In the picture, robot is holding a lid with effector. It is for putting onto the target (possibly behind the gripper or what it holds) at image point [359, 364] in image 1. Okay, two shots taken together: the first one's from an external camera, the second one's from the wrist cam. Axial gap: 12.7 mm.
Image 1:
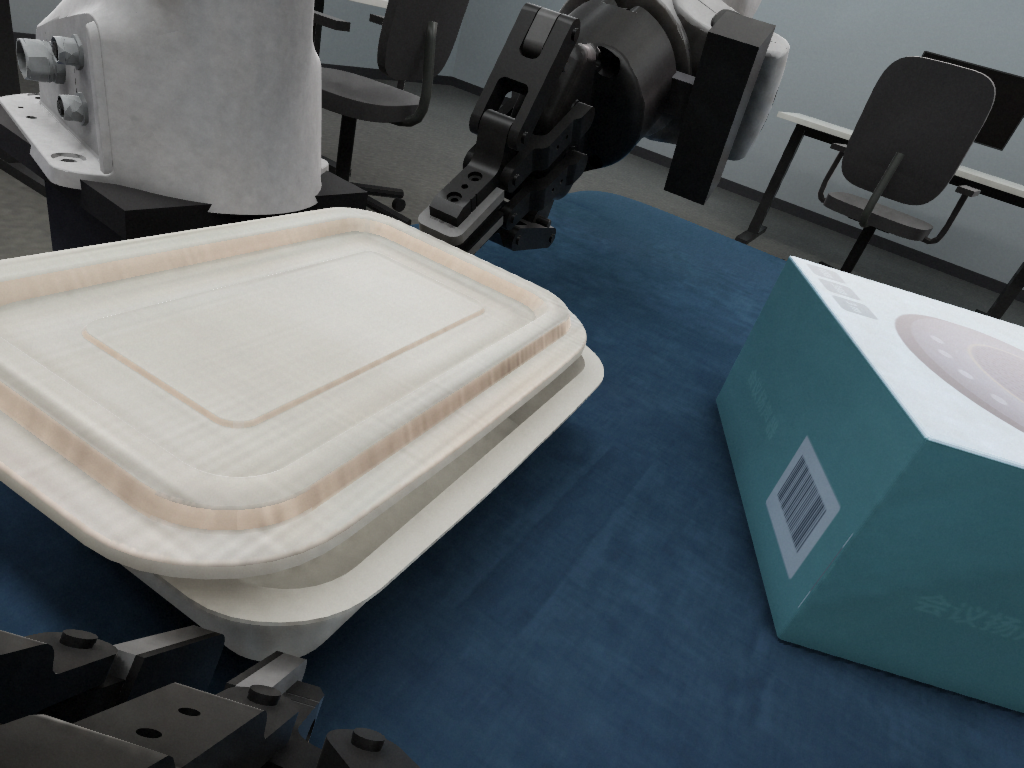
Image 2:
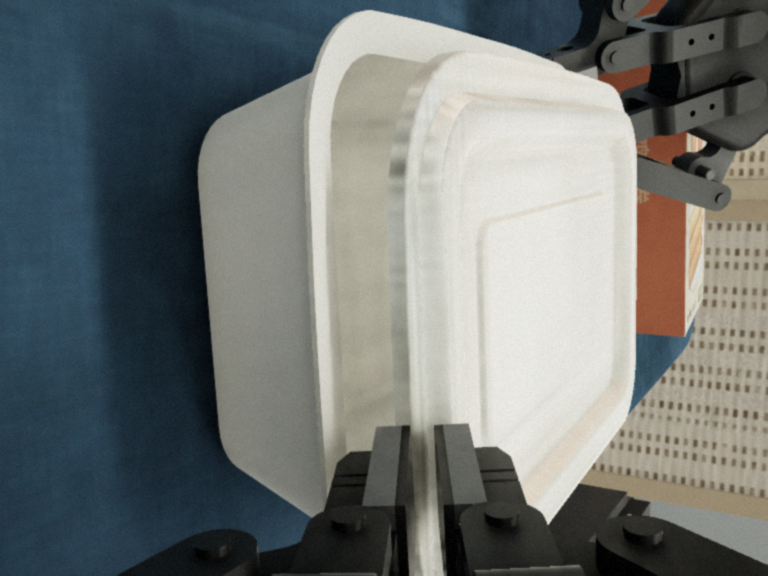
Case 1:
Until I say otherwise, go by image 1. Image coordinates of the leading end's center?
(321, 327)
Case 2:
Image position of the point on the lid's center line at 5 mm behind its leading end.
(323, 312)
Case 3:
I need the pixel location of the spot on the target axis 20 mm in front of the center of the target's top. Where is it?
(367, 310)
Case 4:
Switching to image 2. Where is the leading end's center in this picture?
(545, 296)
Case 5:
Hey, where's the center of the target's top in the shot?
(493, 268)
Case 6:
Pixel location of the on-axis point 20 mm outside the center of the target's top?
(561, 271)
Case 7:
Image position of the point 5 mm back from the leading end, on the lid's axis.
(562, 297)
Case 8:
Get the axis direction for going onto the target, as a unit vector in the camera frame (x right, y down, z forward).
[-0.87, -0.05, 0.48]
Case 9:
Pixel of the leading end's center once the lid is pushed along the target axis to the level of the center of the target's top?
(504, 294)
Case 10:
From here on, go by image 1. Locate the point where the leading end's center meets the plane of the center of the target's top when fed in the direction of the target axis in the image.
(317, 361)
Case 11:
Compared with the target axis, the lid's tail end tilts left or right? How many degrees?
Right, 1 degree
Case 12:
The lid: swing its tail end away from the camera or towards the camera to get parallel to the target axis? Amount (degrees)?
0 degrees
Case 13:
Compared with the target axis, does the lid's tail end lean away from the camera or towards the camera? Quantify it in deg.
0 degrees
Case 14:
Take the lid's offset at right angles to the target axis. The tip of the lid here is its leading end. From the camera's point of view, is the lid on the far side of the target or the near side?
The near side
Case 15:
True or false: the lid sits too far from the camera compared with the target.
False
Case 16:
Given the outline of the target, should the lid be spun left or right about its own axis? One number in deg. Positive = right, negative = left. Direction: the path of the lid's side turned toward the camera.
0
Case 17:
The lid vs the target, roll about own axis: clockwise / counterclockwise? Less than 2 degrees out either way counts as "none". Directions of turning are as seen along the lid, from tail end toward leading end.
none
